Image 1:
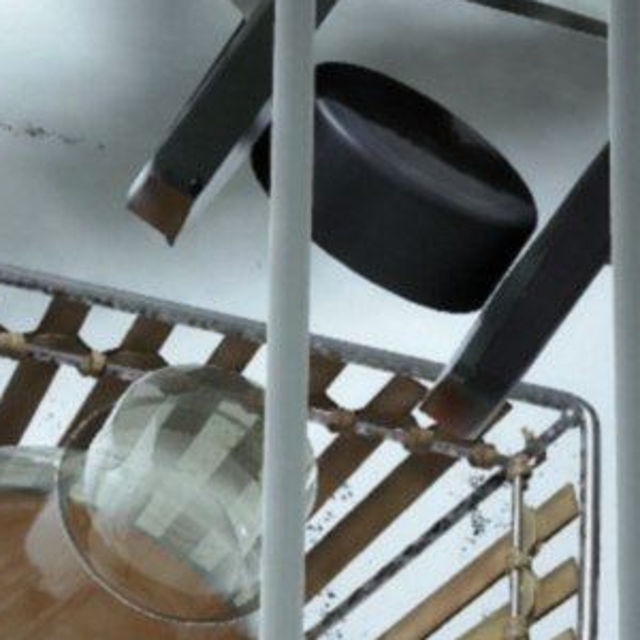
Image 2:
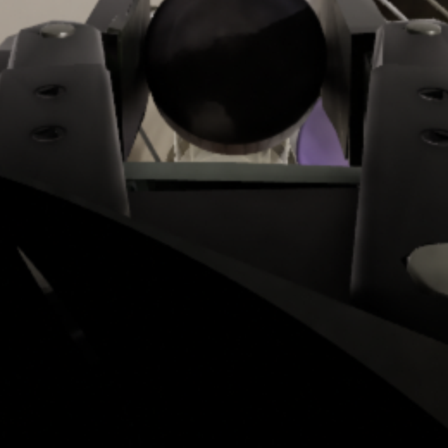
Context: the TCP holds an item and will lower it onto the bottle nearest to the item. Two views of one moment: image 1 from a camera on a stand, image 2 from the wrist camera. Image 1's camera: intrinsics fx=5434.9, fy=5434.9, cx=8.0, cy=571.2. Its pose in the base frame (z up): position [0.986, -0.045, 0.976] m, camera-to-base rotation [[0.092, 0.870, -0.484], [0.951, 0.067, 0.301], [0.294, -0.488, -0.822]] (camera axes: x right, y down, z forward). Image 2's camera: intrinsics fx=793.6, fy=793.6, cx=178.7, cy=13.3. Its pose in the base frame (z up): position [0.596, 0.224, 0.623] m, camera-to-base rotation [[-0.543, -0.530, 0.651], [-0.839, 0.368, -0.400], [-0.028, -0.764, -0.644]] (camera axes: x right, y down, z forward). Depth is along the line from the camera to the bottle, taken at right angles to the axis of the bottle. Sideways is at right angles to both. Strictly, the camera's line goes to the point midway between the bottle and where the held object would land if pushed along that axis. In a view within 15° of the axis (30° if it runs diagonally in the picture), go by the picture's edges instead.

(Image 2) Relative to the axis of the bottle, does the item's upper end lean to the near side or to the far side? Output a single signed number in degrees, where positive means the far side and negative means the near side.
-31.5
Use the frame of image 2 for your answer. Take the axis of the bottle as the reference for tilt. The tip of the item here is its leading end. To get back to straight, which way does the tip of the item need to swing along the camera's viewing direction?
Toward the camera
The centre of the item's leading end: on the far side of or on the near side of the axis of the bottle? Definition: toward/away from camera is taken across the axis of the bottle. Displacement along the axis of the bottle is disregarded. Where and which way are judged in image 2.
near side
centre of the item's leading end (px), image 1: (367, 226)
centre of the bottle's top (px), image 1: (216, 453)
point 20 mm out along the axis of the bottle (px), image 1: (277, 359)
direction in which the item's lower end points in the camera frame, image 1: [-0.51, 0.76, 0.40]
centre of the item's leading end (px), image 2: (234, 68)
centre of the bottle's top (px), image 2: (231, 129)
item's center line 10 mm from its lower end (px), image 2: (234, 53)
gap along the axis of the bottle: 30.8 mm
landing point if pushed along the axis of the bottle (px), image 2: (231, 179)
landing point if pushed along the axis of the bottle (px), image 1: (271, 375)
